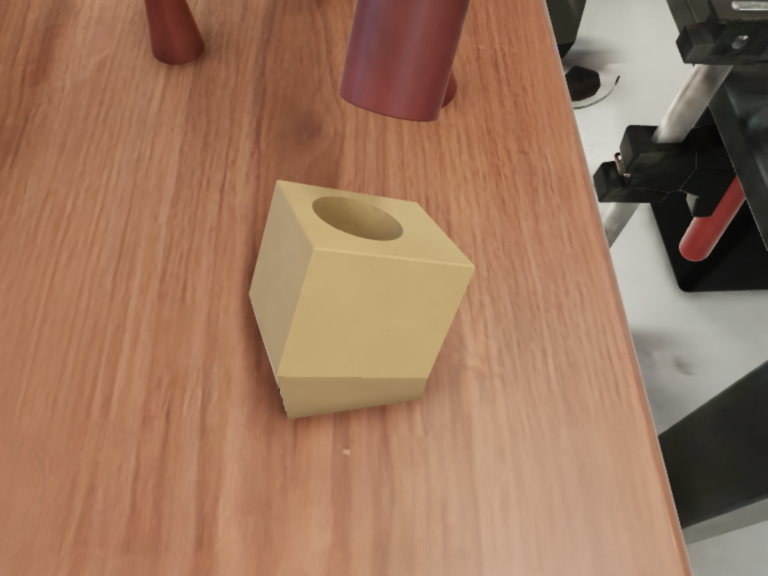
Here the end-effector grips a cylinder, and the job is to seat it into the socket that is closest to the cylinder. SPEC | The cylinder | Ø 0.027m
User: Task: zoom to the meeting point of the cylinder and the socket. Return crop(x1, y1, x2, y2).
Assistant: crop(200, 0, 530, 330)
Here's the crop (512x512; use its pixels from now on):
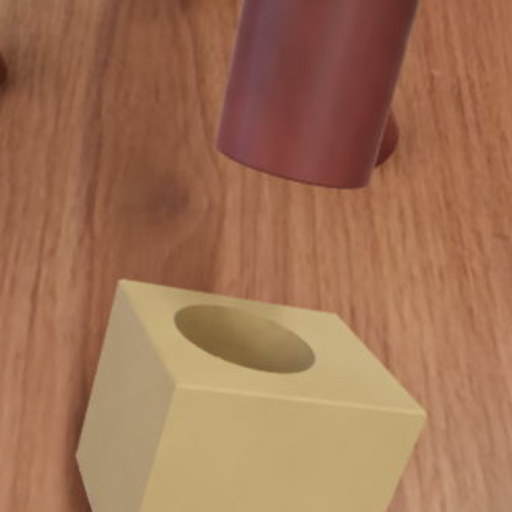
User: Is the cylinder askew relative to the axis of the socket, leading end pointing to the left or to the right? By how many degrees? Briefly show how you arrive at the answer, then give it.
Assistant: Leading end at (292, 163)
20 mm back along its center line: (321, 39)
If it were straight, that would be at (330, 42)
The difference has a component of 9.6 px to the left
At about 6.28 px/mm, that's 9.6 / 6.28 = 1.5 mm
Its rear end leans asin(1.5 / 20) = 4° that way, so its leading end points to the right
Final answer: right, 4°
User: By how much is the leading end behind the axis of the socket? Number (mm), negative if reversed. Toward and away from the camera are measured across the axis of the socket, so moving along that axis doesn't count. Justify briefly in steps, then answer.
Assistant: Leading end at (292, 163), socket at (245, 337)
Gap along the axis ≈ 34.0 mm
Pushed straight in, it lands at (236, 342)
Its miss has a component of 7.6 px toward the viewer
Scale that way ≈ 1.96 px/mm
Offset = 7.6 / 1.96 = 3.9 mm
Final answer: -3.9
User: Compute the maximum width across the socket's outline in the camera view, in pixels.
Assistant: 148 px
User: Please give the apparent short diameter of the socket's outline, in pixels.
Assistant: 53 px
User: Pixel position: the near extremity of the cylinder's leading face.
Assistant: (287, 180)
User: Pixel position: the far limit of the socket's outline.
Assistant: (253, 313)
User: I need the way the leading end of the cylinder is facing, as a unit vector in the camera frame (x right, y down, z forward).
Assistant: [-0.23, 0.86, 0.46]
